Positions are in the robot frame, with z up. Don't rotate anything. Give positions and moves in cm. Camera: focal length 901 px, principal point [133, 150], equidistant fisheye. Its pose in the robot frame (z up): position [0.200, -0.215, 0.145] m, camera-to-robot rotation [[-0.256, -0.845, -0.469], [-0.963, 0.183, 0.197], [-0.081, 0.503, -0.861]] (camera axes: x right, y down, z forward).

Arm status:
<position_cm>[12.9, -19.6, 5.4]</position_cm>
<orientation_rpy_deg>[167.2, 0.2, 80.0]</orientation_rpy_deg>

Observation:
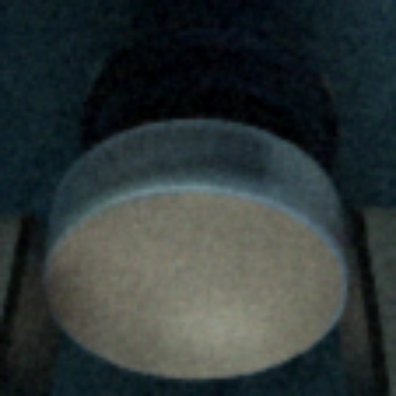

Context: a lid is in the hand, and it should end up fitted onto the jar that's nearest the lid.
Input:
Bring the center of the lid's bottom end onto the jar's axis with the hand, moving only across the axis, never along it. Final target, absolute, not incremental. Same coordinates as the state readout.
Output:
[12.9, -19.8, 5.4]
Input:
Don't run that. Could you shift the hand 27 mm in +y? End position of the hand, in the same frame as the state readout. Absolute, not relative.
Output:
[12.9, -16.9, 5.4]
